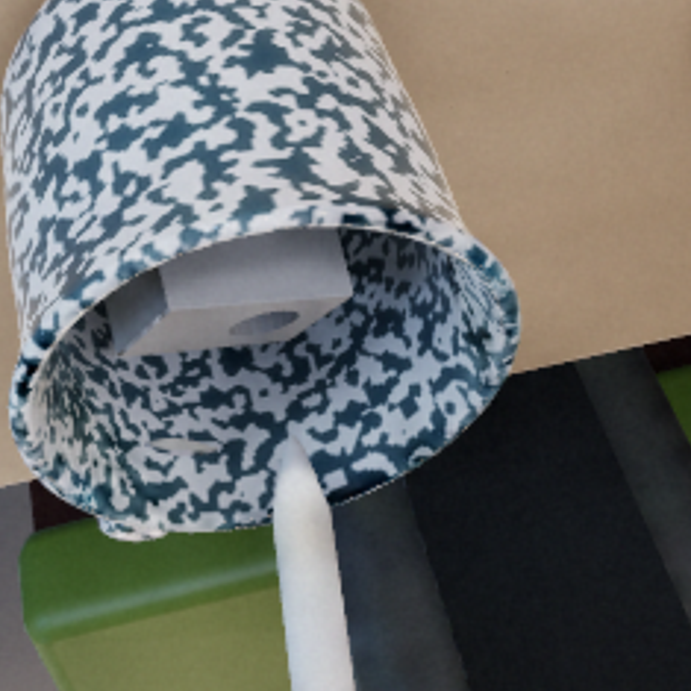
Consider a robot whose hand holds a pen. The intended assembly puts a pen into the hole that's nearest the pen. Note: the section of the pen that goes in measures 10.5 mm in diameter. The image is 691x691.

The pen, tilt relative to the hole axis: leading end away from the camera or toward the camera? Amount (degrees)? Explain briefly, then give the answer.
If it were straight, the pen would be seen about 80° from end-on
It's seen about 64° from end-on
Its rear end leans 80 - 64 = 16° toward the camera, so its leading end points away from the camera
Final answer: 16 degrees away
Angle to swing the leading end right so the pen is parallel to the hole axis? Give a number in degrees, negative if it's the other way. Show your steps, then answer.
Leading end at (291, 435)
30 mm back along its center line: (310, 586)
If it were straight, that would be at (330, 592)
The difference has a component of 17.7 px left
At about 5.58 px/mm, that's 17.7 / 5.58 = 3.2 mm
Its rear end leans asin(3.2 / 30) = 6° that way, so its leading end points right
Final answer: -6
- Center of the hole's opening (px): (263, 323)
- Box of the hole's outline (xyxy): [228, 310, 299, 335]
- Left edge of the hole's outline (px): (228, 332)
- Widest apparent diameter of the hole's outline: 72 px
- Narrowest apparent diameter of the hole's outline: 19 px
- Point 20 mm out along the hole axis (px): (287, 420)
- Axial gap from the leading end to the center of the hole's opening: 24.3 mm
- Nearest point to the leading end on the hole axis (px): (293, 441)
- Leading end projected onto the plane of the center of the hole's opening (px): (261, 315)
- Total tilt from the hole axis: 17 degrees
